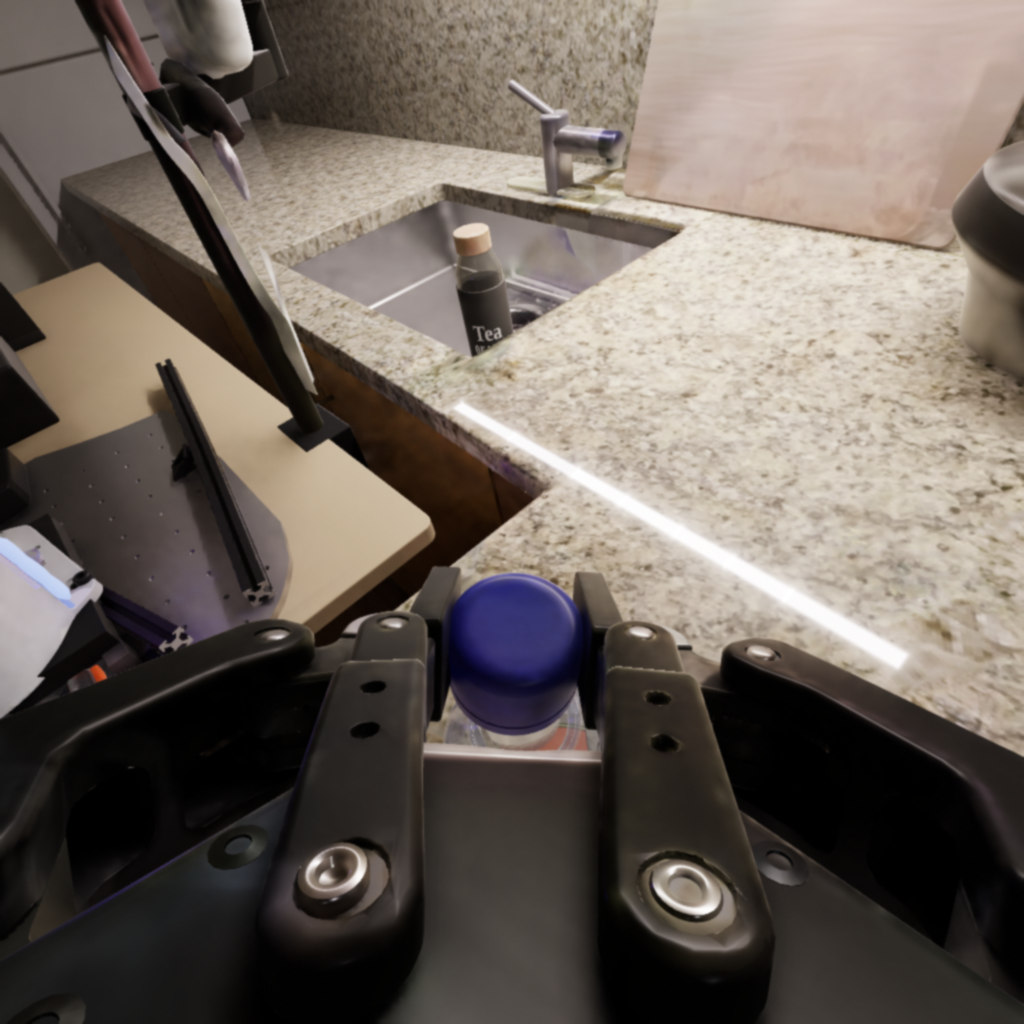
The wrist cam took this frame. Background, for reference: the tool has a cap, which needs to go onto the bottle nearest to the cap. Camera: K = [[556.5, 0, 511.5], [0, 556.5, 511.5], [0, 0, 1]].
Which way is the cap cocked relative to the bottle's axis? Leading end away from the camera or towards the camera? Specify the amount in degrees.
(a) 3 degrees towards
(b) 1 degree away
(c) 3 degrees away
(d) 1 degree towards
c
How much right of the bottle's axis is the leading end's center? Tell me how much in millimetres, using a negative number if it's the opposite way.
1.2
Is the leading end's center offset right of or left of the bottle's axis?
right
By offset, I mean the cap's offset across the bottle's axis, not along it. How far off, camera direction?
2.6 mm too close to the camera.
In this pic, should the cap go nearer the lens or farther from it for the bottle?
Farther
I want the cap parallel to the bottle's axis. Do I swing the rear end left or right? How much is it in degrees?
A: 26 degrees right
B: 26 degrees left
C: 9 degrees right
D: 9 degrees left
D
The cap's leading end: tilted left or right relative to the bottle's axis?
left
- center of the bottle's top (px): [514, 689]
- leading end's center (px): [513, 671]
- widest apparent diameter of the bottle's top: 97 px
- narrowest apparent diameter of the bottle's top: 88 px
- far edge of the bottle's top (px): [501, 649]
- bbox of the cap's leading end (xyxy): [449, 617, 577, 736]
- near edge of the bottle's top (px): [528, 735]
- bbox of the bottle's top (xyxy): [467, 647, 561, 737]
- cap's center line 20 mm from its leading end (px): [515, 628]
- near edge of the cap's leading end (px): [532, 733]
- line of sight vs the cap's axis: 27 degrees
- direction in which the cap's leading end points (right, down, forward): [-0.02, 0.68, 0.73]
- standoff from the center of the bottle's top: 13.8 mm
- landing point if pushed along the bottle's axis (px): [521, 697]
